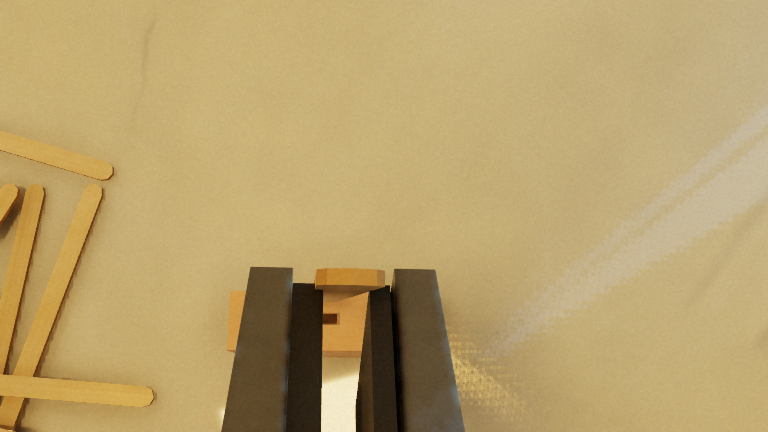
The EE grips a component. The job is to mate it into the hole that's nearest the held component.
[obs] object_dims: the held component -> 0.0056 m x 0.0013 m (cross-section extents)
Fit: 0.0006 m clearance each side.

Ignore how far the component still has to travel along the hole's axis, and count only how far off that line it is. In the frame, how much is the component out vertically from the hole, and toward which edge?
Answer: 4.5 mm, toward the top edge

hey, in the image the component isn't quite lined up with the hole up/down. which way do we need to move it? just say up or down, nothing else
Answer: down

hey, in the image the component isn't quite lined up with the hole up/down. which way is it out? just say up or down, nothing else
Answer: up

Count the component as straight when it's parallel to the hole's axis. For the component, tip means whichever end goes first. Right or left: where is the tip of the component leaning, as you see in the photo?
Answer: left

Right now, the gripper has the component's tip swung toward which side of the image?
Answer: Left

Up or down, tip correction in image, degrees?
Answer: Down 6°

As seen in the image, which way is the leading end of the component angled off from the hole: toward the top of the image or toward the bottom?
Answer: top

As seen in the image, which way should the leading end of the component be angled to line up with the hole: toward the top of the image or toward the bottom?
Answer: bottom
